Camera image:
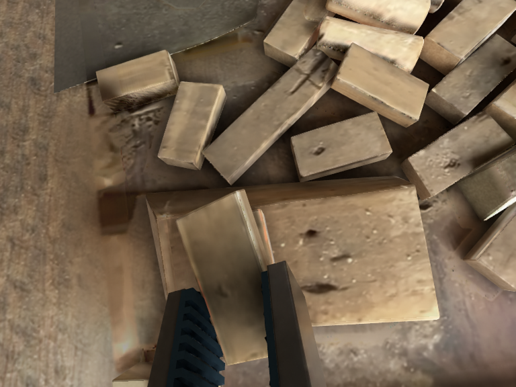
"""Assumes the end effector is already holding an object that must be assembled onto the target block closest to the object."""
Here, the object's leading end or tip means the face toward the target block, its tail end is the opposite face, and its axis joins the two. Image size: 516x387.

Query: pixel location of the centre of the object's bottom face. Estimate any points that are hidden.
[239, 268]

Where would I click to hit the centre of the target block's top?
[242, 266]

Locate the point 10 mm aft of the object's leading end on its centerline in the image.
[232, 278]

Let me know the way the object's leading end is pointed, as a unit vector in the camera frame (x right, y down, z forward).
[0.17, -0.07, 0.98]

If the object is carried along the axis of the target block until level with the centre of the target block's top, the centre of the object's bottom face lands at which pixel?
[244, 267]

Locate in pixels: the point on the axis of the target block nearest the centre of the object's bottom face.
[237, 267]

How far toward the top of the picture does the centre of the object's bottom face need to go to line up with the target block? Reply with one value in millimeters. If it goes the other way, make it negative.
0.3

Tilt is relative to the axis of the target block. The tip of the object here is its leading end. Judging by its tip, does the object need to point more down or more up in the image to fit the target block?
down

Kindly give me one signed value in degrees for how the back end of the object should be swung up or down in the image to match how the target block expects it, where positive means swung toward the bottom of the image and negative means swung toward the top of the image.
-17.6°

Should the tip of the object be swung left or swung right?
It should be swung left.

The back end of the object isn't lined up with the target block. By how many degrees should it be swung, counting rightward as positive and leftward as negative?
+3.9°

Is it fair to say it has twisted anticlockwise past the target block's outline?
Yes
